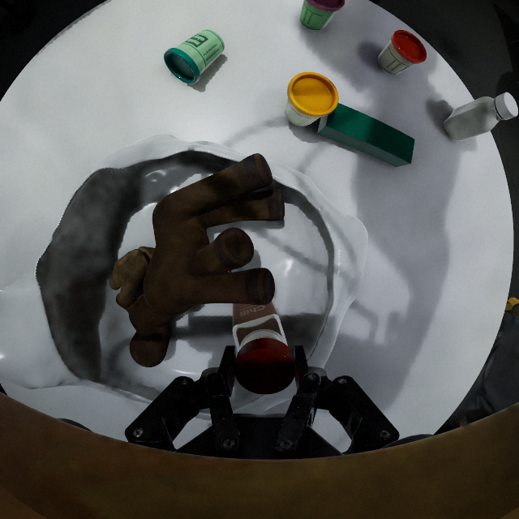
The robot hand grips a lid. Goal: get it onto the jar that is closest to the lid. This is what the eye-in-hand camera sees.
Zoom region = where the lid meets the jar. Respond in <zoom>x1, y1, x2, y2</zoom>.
<zoom>230, 300, 330, 400</zoom>
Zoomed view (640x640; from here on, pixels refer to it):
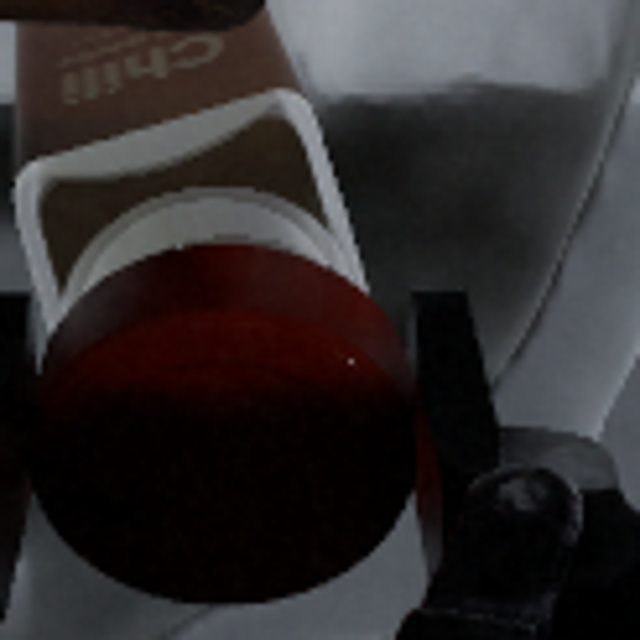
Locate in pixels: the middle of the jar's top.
x=222, y=373
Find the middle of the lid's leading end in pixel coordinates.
x=225, y=396
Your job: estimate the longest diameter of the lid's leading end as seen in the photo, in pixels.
372 px
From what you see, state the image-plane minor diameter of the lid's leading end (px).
291 px
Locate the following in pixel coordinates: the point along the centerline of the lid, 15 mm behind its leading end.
x=221, y=473
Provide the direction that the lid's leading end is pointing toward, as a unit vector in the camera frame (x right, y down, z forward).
[0.05, -0.24, 0.97]
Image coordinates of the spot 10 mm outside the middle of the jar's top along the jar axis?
x=231, y=415
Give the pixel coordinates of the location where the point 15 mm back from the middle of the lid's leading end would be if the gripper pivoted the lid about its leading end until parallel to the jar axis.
x=239, y=464
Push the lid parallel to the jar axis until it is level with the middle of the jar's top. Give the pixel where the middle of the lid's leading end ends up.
x=220, y=371
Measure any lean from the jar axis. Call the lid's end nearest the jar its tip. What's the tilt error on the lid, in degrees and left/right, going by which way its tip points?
8° right
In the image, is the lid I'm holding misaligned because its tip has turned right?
Yes
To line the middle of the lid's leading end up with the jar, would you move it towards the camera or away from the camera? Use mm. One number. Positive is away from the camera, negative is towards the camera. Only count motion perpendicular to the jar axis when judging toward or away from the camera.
0.2
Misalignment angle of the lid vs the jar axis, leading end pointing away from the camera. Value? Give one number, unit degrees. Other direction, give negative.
-3
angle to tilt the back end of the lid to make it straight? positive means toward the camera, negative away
+3°
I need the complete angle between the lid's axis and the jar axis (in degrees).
9 deg
